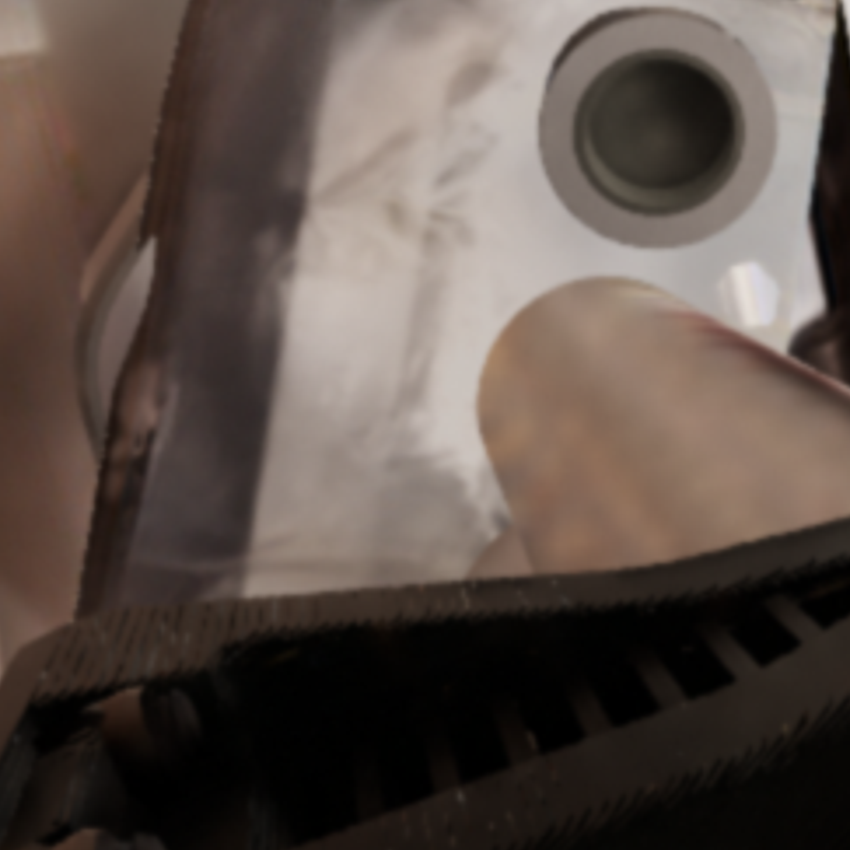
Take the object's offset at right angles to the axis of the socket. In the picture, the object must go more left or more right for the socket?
More right
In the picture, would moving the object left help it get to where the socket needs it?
No
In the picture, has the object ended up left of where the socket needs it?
Yes
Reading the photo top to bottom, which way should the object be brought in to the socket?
Toward the top
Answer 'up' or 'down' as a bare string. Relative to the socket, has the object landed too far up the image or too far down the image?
down
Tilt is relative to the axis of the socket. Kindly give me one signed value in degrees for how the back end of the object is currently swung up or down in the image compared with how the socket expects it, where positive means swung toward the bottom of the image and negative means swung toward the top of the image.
-8°
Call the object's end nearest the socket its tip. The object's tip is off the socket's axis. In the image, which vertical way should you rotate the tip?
Up
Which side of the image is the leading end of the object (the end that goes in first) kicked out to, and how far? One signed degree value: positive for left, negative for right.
11°
